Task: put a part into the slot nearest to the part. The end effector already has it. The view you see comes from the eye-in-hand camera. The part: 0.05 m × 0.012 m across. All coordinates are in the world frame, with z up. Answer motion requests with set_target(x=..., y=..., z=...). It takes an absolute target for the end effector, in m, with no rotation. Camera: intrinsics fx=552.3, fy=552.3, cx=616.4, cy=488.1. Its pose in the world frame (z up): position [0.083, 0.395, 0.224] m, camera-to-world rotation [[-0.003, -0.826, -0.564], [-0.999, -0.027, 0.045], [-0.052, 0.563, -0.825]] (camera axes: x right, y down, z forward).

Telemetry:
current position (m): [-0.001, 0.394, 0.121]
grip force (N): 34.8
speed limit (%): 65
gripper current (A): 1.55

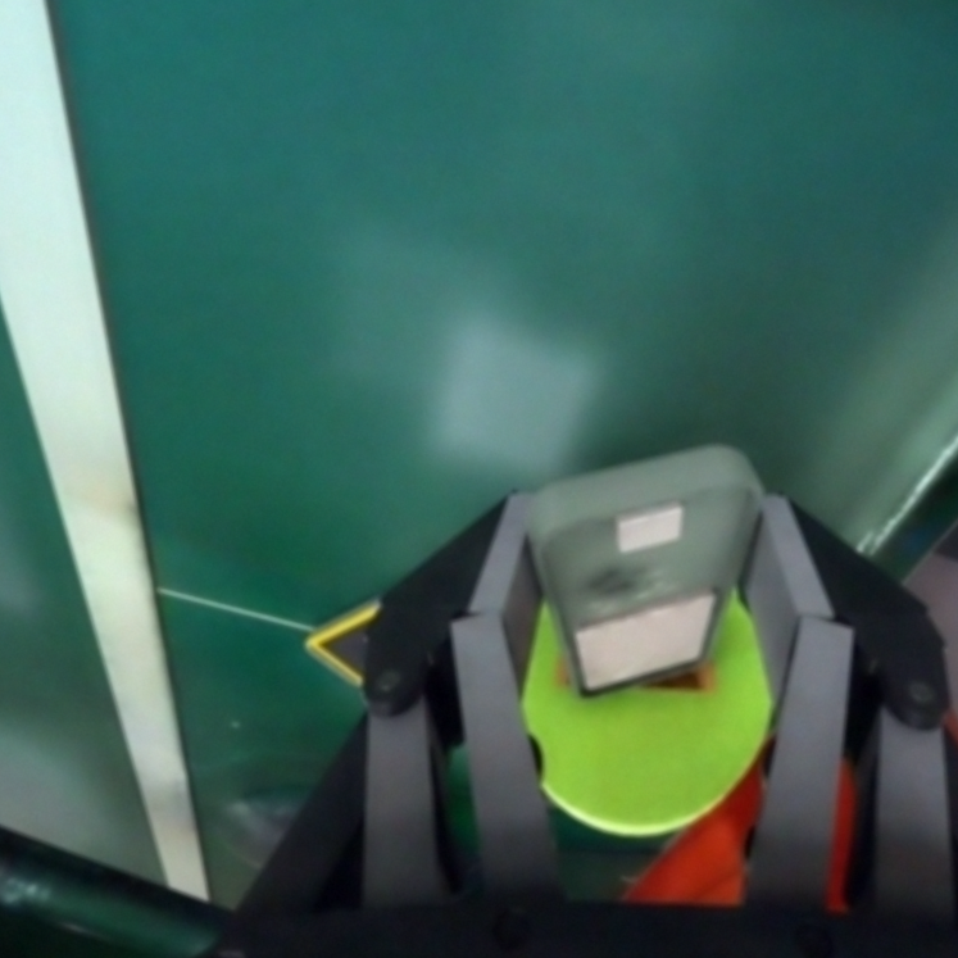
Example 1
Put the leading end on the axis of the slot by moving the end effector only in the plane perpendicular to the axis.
set_target(x=0.000, y=0.395, z=0.120)
